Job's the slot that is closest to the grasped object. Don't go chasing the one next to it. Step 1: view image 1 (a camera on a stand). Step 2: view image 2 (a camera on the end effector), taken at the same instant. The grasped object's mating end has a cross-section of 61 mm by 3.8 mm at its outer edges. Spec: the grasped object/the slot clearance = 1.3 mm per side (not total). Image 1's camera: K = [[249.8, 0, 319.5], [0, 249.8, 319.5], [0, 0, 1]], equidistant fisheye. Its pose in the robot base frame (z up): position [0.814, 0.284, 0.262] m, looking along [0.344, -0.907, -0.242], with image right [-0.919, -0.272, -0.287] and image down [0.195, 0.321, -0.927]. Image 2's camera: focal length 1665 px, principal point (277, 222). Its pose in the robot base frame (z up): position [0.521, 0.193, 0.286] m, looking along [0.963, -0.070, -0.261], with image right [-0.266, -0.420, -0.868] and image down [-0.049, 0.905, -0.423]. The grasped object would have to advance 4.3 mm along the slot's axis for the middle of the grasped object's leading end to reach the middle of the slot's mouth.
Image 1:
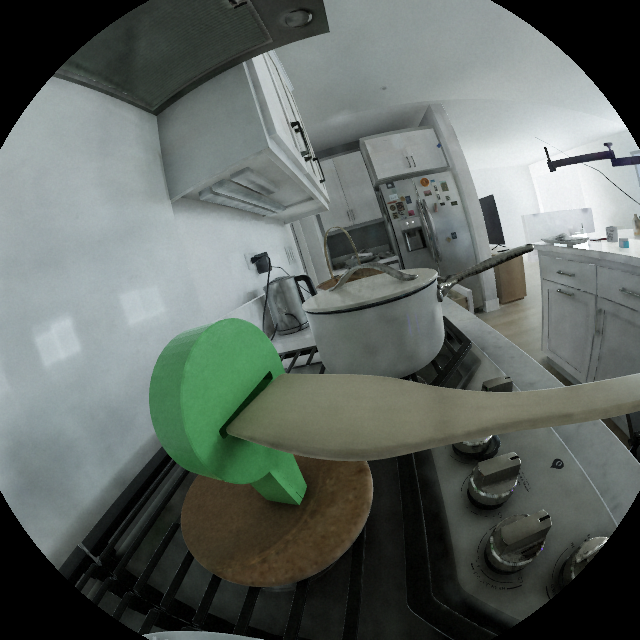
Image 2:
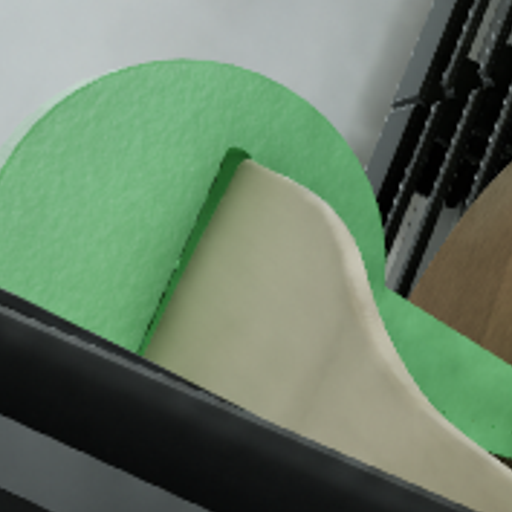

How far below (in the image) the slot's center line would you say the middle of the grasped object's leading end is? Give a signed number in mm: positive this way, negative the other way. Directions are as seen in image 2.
-0.3
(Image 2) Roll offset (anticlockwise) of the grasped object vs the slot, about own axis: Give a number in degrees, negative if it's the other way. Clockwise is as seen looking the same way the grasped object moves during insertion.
-1
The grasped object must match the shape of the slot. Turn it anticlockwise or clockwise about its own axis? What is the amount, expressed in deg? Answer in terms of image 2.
Anticlockwise, 1 degree
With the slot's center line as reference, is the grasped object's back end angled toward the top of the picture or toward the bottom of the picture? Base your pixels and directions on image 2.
Down
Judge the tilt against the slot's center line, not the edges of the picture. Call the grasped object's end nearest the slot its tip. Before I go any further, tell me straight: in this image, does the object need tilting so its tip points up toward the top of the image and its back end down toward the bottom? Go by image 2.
No
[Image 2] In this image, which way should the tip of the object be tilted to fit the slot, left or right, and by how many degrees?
Right, 3 degrees
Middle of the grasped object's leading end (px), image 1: (254, 399)
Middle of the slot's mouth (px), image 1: (249, 400)
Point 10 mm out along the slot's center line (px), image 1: (263, 400)
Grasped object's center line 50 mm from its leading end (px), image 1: (334, 410)
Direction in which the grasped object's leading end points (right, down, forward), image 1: [-0.90, 0.05, 0.43]
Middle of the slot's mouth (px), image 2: (187, 269)
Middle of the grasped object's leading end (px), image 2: (189, 269)
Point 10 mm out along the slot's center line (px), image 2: (197, 272)
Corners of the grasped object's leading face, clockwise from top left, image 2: (236, 164), (246, 169), (143, 374), (132, 370)
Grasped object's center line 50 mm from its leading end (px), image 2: (251, 326)
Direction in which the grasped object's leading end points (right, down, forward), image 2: [-0.31, -0.21, 0.93]
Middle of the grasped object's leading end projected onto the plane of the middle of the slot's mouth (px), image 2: (185, 268)
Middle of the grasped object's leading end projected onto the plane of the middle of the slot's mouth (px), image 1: (249, 400)
